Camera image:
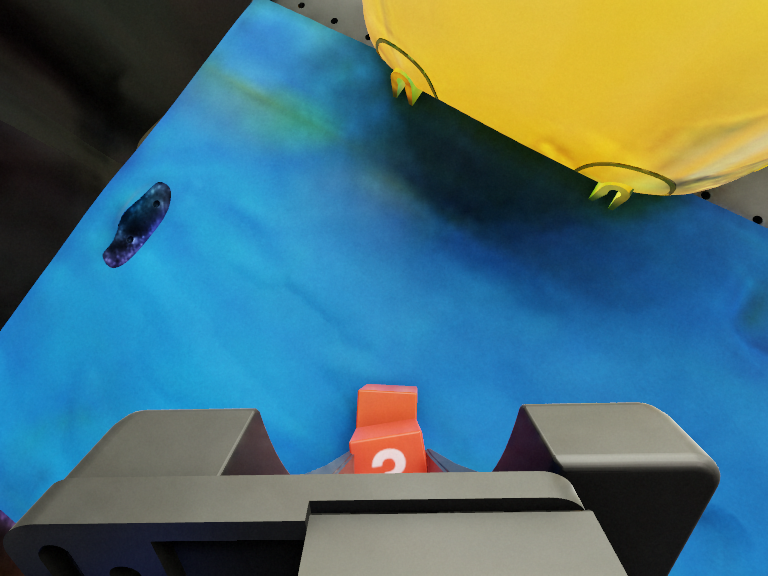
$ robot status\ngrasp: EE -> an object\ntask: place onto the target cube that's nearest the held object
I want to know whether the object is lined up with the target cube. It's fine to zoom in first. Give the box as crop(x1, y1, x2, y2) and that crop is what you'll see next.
crop(290, 376, 490, 576)
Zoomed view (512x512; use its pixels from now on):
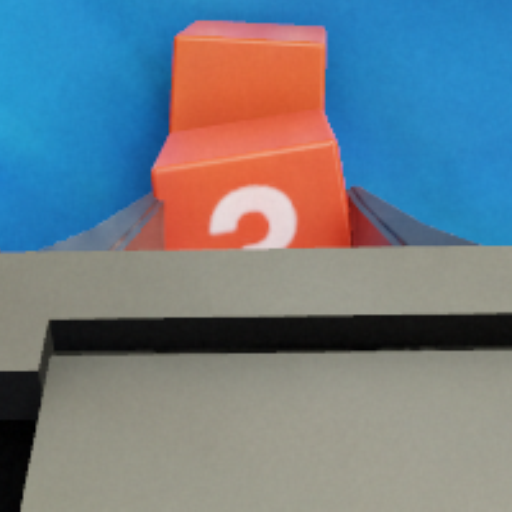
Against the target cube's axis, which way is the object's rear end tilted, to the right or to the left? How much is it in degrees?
Right, 4.5 deg
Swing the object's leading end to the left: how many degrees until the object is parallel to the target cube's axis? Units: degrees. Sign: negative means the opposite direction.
-4.5
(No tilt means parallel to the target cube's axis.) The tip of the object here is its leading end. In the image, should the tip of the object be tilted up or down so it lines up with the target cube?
up
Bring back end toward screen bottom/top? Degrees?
Toward screen bottom, 1.6°
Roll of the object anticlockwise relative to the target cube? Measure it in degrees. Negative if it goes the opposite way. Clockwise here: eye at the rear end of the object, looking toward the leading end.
11.4
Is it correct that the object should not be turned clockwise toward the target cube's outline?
No
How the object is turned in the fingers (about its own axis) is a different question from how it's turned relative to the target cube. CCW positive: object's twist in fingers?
+7.9°
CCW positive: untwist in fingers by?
-7.9°
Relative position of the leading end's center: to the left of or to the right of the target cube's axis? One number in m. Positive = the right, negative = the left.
0.002
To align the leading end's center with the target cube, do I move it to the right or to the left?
Left
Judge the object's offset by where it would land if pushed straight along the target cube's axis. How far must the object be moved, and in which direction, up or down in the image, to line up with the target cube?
14 mm up
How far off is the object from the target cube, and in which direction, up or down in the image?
14 mm down
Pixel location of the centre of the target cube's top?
[245, 119]
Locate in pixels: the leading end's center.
[257, 203]
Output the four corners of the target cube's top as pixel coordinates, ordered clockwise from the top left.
[172, 34], [326, 42], [322, 209], [163, 197]
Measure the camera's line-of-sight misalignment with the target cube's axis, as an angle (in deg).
12.5 deg
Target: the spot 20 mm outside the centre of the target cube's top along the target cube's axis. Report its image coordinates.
[235, 144]
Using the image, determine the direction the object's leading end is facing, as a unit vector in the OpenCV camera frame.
[0.02, 0.20, 0.98]
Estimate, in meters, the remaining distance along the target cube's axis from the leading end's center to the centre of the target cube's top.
Hard to tell from nearly end-on: probably 0.000 to 0.012 m. A look from the side would settle it.
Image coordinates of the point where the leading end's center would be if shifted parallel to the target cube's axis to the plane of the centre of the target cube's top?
[258, 199]
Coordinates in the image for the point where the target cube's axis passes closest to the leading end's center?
[244, 121]
